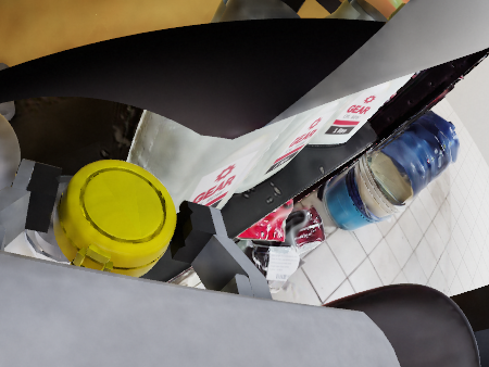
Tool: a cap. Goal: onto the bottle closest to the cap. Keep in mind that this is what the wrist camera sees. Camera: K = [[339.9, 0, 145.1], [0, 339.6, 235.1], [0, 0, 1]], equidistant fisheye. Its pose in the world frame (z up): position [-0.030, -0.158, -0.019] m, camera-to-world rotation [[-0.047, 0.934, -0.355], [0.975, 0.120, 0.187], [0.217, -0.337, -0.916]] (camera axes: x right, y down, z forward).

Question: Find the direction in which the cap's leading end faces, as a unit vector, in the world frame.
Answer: [0.18, -0.15, -0.97]

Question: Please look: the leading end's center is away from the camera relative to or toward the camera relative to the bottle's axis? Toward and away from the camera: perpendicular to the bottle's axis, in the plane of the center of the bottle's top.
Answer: toward

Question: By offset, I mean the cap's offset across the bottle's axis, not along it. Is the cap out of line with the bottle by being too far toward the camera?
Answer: Yes

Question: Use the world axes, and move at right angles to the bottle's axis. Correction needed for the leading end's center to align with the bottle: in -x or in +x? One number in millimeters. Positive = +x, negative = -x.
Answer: -11.0

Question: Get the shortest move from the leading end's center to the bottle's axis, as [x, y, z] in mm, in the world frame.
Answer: [-11.0, -17.1, 0.0]

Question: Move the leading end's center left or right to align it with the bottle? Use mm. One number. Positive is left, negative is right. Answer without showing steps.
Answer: 17.5

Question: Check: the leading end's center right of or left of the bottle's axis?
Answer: right

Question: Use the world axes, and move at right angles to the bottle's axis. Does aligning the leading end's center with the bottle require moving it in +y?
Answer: no

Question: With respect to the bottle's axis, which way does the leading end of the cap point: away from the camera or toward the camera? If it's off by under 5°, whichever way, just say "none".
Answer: toward
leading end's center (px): [108, 230]
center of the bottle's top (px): [67, 213]
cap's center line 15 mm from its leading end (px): [120, 209]
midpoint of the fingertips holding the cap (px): [119, 194]
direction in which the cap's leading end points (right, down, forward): [-0.36, 0.48, 0.80]
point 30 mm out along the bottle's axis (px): [68, 180]
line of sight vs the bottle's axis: 23°
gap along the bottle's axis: 14.3 mm
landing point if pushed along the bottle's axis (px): [104, 242]
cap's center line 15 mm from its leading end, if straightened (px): [113, 215]
